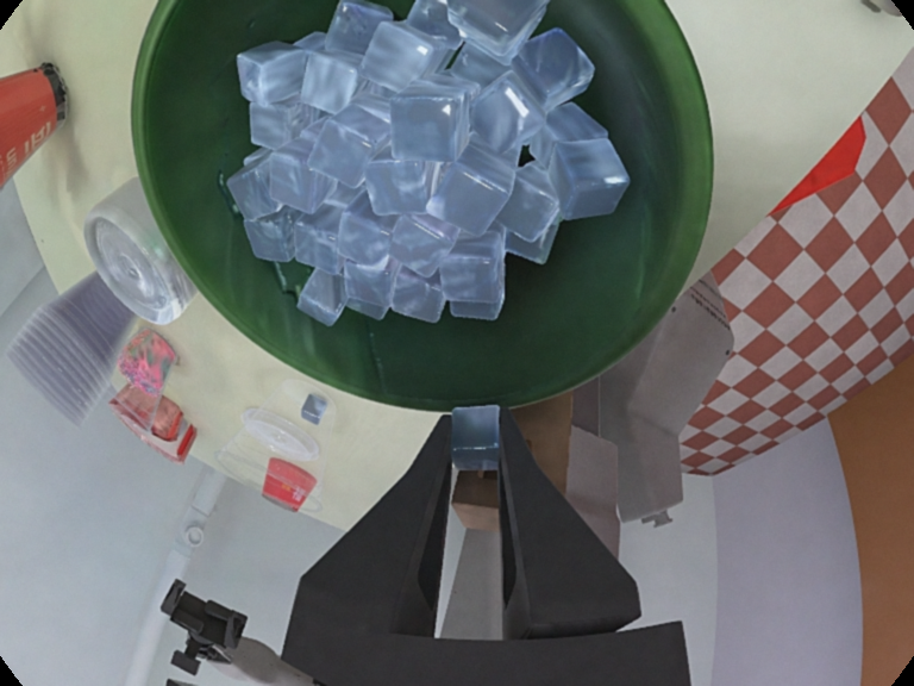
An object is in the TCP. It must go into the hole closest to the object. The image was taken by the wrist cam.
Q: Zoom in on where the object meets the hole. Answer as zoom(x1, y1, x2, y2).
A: zoom(430, 340, 610, 520)
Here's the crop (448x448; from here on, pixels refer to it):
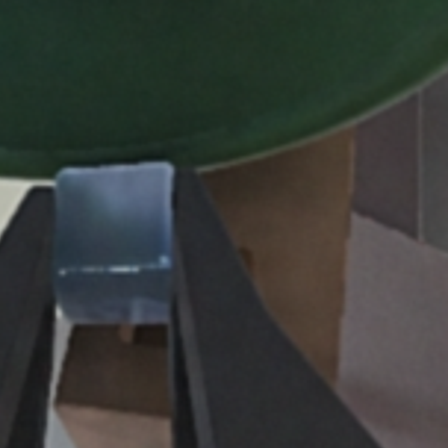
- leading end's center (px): (129, 273)
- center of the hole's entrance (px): (189, 294)
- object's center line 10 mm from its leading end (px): (119, 242)
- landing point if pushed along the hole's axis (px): (135, 299)
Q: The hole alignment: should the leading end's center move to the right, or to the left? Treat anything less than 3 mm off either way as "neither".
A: right
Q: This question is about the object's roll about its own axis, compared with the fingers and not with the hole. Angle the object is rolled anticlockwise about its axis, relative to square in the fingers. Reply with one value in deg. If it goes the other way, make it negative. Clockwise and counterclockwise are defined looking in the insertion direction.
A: -1
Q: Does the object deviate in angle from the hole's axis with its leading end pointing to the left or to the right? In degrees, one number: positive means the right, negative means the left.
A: +2
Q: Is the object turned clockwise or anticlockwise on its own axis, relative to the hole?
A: anticlockwise
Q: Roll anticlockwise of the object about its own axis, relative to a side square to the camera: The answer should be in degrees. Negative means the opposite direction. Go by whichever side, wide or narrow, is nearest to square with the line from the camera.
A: -18
